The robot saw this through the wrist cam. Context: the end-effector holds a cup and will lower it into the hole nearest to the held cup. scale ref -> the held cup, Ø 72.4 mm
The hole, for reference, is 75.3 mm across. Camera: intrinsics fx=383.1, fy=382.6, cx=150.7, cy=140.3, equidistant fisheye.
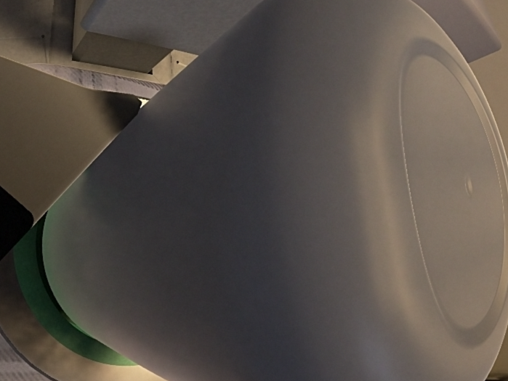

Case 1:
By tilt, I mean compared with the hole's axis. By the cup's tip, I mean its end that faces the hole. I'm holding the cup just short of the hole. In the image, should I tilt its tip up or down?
Up
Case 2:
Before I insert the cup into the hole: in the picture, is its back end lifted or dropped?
Lifted
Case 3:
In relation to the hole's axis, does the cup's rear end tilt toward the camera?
Yes
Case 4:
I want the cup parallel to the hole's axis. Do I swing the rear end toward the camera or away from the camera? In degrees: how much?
Away, 4°
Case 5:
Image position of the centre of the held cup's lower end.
[149, 246]
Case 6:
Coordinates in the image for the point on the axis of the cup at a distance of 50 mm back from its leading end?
[236, 234]
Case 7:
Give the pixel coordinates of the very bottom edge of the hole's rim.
[143, 345]
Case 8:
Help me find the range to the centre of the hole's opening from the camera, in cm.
14.0 cm
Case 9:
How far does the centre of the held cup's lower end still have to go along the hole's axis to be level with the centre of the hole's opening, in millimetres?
9.5 mm
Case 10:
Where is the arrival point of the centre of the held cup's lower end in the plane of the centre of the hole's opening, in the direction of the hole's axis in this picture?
[137, 246]
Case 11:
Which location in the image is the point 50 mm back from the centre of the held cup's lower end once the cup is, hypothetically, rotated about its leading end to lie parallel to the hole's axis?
[248, 240]
